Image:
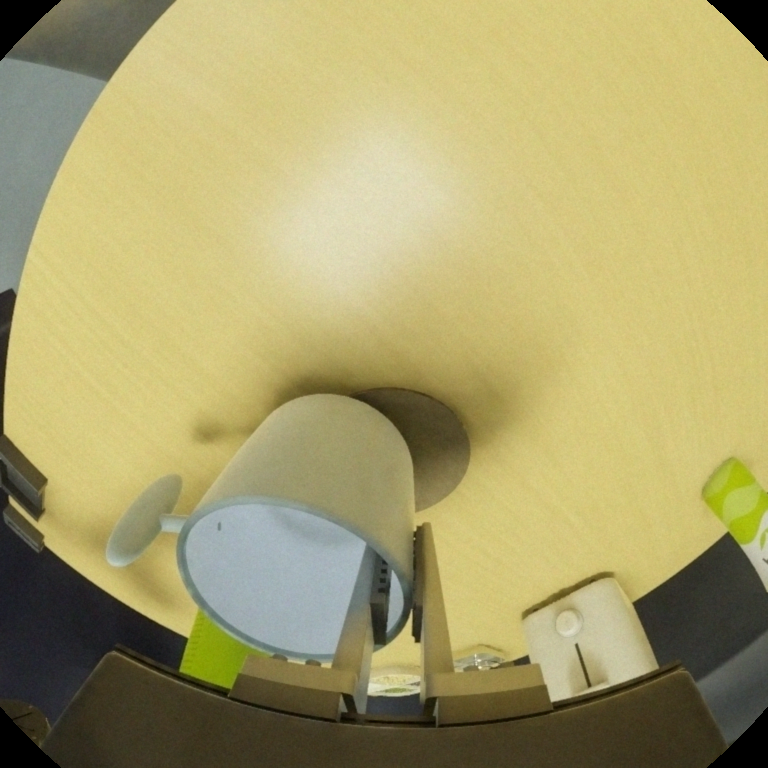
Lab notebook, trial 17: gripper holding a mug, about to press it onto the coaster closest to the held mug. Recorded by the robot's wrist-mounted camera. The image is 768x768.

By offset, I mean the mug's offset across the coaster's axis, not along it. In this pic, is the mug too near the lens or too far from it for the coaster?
Too near
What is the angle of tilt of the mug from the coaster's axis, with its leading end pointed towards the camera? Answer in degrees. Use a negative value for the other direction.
-16
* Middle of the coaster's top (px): x=387, y=463
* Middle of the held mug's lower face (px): x=329, y=473
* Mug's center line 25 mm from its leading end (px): x=321, y=496
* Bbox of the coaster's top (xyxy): [303, 390, 470, 517]
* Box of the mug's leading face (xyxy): [252, 394, 412, 538]
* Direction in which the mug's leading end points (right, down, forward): [0.01, -0.21, 0.98]
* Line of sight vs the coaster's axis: 41°
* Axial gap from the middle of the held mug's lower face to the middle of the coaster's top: 19.3 mm
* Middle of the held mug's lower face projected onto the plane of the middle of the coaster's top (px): x=333, y=451
